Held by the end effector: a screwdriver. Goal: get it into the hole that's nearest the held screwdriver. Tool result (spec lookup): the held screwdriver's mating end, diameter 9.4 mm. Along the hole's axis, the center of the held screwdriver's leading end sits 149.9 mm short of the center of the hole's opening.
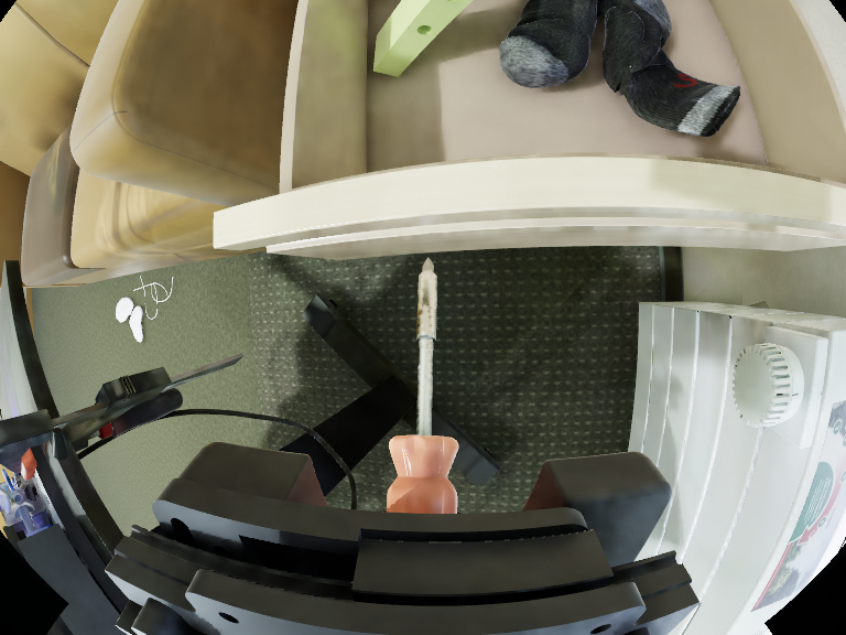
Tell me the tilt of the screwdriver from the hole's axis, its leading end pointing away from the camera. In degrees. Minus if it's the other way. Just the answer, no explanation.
29
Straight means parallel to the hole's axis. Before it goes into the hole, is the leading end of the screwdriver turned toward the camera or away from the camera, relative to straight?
away
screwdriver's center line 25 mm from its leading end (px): [427, 300]
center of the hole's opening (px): [425, 30]
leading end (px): [428, 258]
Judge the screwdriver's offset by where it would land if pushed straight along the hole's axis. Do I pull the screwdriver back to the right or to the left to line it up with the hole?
left
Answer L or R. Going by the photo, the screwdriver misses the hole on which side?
R
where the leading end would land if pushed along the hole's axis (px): [433, 30]
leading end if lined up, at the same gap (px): [418, 257]
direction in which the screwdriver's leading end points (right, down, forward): [0.03, -0.91, 0.41]
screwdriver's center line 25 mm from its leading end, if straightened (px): [427, 305]
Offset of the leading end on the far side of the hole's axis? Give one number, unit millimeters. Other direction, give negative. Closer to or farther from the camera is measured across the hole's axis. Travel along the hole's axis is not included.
-0.4
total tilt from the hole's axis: 29°
